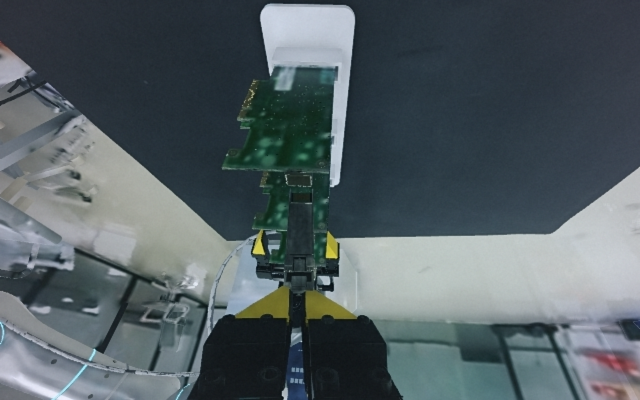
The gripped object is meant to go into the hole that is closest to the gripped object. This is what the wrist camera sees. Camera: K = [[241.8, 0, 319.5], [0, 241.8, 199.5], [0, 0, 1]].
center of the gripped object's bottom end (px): [301, 191]
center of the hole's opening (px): [298, 180]
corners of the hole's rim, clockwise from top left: [286, 174], [310, 175], [310, 186], [288, 185]
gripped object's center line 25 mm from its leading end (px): [300, 230]
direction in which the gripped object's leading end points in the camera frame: [-0.02, -0.83, 0.56]
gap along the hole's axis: 8 mm
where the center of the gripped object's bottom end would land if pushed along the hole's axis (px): [303, 181]
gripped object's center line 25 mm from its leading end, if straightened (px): [296, 230]
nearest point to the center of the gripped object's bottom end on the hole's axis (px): [297, 191]
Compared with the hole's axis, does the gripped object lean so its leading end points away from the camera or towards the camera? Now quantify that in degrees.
0°
